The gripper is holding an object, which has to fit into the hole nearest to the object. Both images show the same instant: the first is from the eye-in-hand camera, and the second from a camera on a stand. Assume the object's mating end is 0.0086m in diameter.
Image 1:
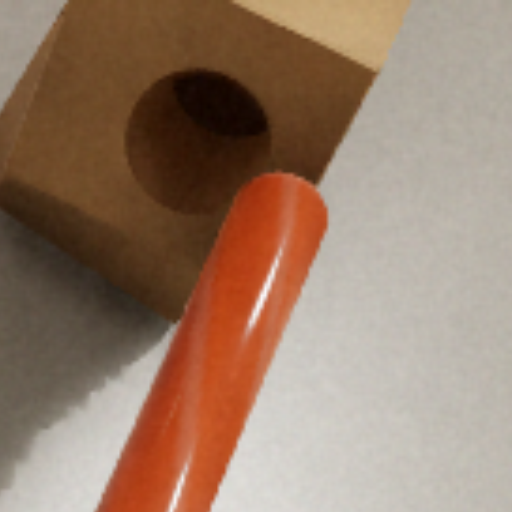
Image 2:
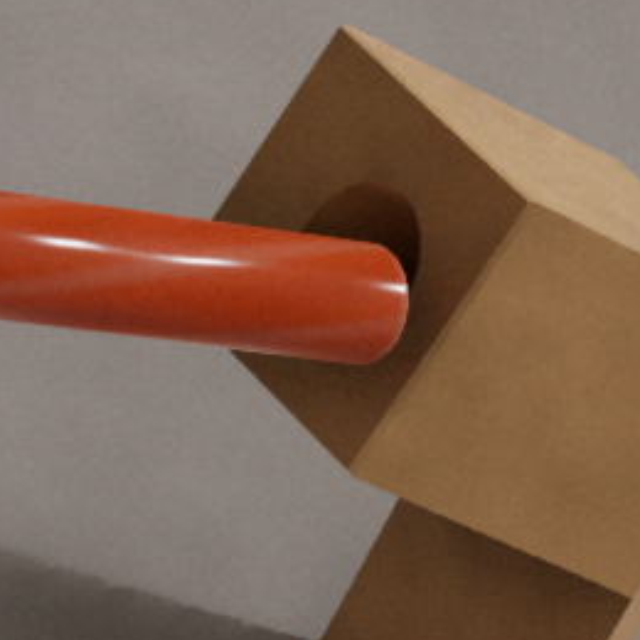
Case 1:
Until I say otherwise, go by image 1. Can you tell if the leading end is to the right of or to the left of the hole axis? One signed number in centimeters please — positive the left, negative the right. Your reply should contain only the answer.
-1.0
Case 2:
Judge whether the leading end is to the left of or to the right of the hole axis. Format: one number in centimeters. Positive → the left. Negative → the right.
-1.0
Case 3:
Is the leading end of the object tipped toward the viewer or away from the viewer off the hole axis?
toward
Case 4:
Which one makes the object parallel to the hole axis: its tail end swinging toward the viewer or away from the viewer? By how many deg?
toward, 13°
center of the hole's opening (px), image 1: (196, 144)
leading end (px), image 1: (281, 211)
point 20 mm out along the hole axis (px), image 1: (140, 247)
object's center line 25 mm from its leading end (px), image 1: (196, 408)
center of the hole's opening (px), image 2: (350, 269)
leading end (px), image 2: (371, 304)
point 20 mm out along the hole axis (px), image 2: (157, 180)
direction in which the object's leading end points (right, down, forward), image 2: [0.78, 0.07, 0.63]
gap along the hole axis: 0.5 cm
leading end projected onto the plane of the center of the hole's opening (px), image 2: (422, 328)
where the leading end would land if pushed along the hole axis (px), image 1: (294, 184)
